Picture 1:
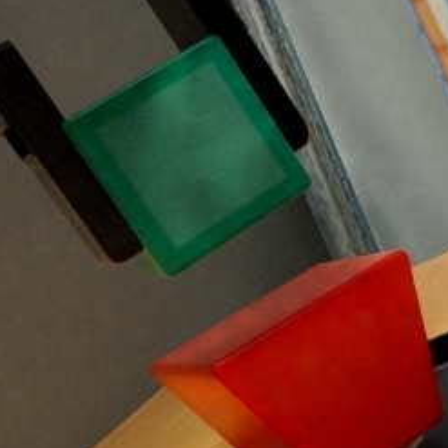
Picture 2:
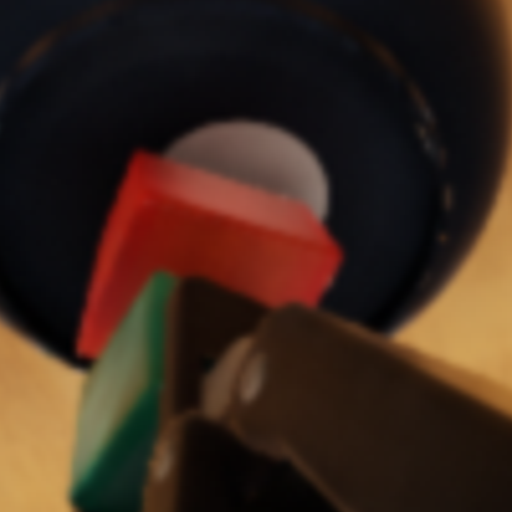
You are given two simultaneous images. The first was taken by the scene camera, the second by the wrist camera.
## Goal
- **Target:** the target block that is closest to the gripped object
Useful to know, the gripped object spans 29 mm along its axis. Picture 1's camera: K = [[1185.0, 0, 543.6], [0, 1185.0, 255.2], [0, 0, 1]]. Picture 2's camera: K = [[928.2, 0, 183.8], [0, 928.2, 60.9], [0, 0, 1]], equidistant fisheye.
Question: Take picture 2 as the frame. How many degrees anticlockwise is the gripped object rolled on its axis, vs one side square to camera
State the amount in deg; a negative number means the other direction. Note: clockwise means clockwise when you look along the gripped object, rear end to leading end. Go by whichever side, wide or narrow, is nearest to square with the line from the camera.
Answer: -30.5

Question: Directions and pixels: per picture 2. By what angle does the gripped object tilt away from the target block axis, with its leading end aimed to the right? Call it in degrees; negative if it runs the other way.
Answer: -2.0

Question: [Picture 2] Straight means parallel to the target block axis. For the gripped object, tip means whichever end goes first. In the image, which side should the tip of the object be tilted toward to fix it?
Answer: Right

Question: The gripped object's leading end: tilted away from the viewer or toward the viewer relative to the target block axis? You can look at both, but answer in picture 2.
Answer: Away

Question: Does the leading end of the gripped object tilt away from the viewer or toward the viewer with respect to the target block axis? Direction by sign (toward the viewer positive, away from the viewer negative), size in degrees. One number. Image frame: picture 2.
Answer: -4.4

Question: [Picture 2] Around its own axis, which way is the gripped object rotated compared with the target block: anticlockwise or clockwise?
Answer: Clockwise

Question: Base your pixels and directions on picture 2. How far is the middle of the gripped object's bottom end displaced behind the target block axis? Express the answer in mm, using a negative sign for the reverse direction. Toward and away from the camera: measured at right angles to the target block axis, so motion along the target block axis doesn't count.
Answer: -2
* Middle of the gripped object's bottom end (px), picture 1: (229, 232)
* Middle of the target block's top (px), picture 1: (272, 307)
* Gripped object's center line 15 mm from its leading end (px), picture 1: (179, 158)
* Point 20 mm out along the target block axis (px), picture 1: (216, 209)
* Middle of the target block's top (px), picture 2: (205, 310)
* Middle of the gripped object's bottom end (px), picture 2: (188, 358)
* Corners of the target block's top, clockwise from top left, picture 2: (141, 194), (345, 257), (258, 407), (74, 356)
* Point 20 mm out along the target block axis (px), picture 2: (205, 386)
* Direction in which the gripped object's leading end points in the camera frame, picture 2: [-0.02, -0.34, 0.94]
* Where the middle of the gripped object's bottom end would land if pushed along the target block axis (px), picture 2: (189, 300)
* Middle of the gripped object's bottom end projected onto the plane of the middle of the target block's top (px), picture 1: (273, 310)
